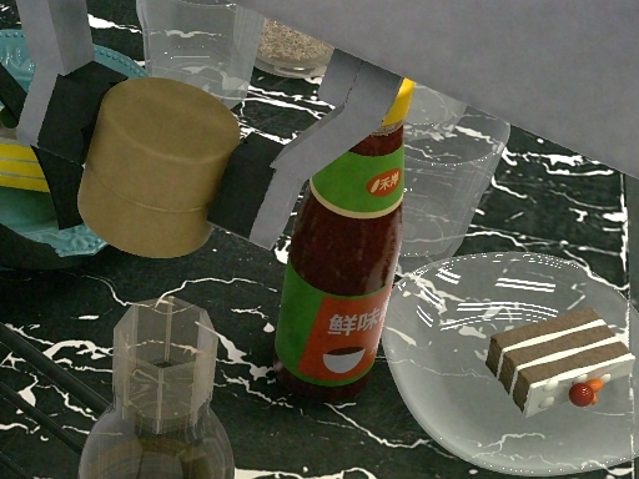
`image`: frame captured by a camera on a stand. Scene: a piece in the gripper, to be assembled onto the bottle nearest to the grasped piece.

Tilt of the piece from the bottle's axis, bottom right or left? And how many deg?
left, 10 deg
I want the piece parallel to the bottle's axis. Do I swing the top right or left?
left
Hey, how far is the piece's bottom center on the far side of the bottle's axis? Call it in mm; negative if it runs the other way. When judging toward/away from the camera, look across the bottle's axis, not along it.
2.8
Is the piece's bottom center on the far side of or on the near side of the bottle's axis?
far side
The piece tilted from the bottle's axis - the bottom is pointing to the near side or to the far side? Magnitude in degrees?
near side, 5 deg
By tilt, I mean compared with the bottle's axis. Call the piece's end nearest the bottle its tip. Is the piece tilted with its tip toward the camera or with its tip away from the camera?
It's tilted 5° with its tip toward the camera.
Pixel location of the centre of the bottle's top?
(166, 333)
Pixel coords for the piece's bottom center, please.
(145, 213)
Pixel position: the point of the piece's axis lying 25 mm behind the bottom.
(171, 120)
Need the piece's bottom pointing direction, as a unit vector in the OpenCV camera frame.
[-0.29, 0.75, 0.59]
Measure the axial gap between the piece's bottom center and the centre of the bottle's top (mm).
35.1 mm
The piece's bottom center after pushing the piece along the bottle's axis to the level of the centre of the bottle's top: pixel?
(140, 323)
